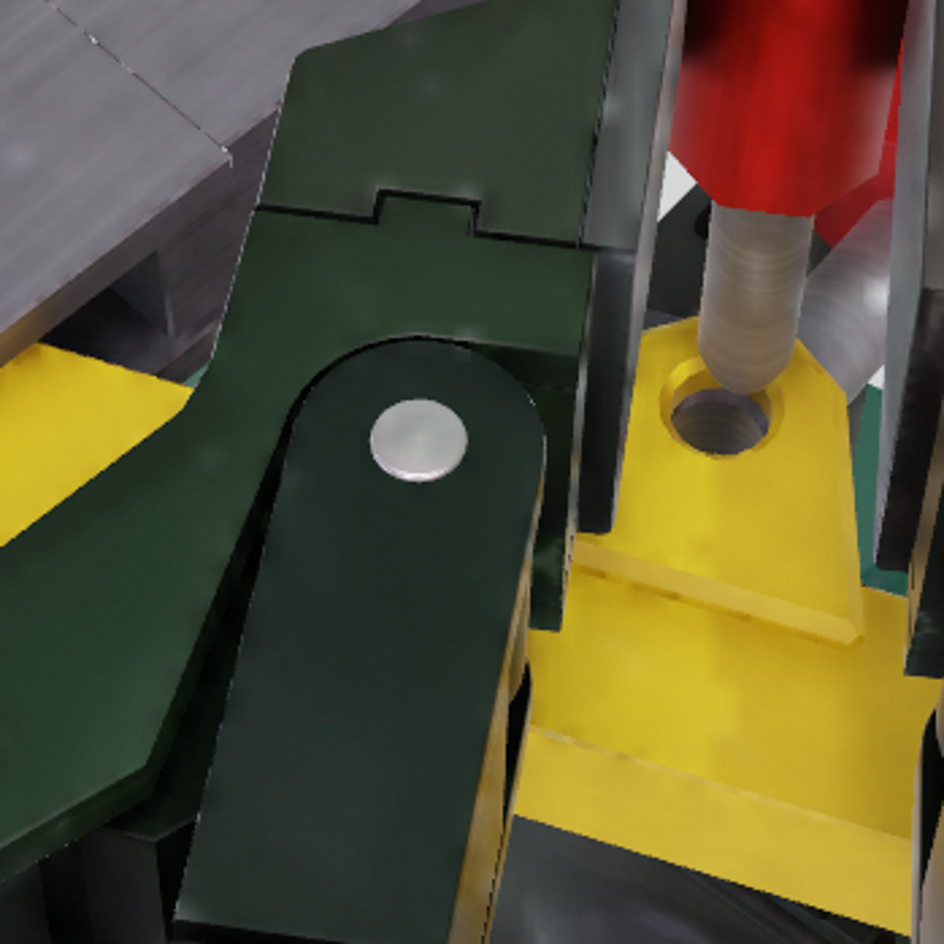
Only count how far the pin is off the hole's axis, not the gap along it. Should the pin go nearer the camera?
Yes

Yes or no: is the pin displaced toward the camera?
No

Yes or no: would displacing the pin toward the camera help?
Yes

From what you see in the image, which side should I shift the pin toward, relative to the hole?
The left

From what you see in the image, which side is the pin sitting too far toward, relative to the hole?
The right

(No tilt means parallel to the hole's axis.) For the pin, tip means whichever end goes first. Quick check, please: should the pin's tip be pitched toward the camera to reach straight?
Yes

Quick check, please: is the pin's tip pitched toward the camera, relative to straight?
No

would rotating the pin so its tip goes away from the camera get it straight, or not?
no
